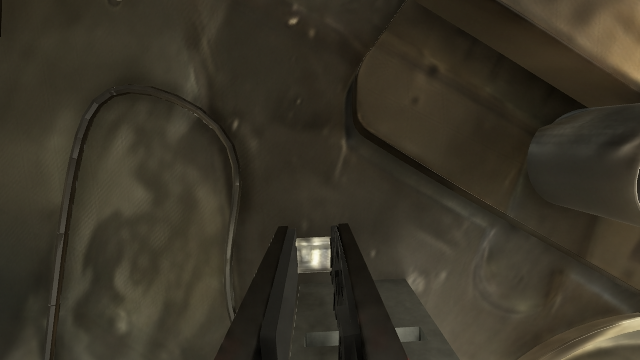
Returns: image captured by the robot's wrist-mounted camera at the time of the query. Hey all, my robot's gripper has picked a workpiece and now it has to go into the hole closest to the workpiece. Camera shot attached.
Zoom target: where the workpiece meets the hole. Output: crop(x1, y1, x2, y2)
crop(230, 170, 420, 360)
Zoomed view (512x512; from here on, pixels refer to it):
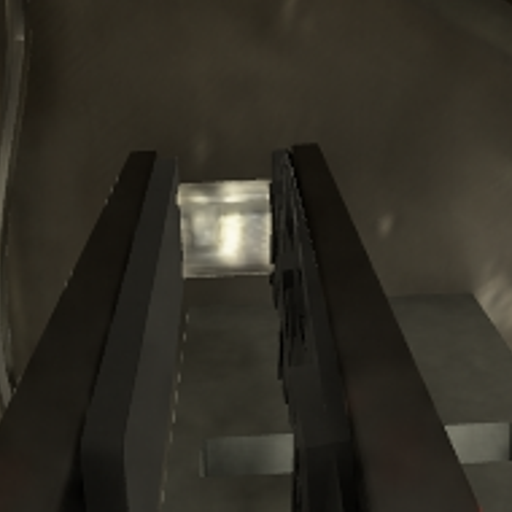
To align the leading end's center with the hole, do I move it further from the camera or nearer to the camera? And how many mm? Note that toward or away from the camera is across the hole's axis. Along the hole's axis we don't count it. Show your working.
Leading end at [229, 268], hole at [261, 454]
Gap along the axis ≈ 30.3 mm
Pushed straight in, it lands at [240, 457]
Its miss has a component of 2.1 px nearer to the camera
Scale that way ≈ 5.19 px/mm
Offset = 2.1 / 5.19 = 0.4 mm
=> 0.4 mm further
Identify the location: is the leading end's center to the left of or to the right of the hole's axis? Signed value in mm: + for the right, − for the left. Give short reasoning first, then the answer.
Leading end at [229, 268], hole at [261, 454]
Gap along the axis ≈ 30.3 mm
Pushed straight in, it lands at [240, 457]
Its miss has a component of 21.5 px to the left
Scale that way ≈ 6.61 px/mm
Offset = 21.5 / 6.61 = 3.3 mm
=> -3.3
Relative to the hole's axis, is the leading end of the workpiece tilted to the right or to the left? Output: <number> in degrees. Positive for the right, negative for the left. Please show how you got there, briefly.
Leading end at [229, 268]
10 mm back along its center line: [226, 206]
If it were straight, that would be at [225, 202]
The difference has a component of 0.8 px to the right
At about 7.03 px/mm, that's 0.8 / 7.03 = 0.1 mm
Its back end leans asin(0.1 / 10) = 1° that way, so its leading end points to the left
=> -1
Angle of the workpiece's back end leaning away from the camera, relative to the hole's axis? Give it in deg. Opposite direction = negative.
-7
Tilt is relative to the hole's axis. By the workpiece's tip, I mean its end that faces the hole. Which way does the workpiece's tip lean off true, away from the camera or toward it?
Away
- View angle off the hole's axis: 49°
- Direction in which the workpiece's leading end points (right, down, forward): [0.04, 0.97, 0.24]
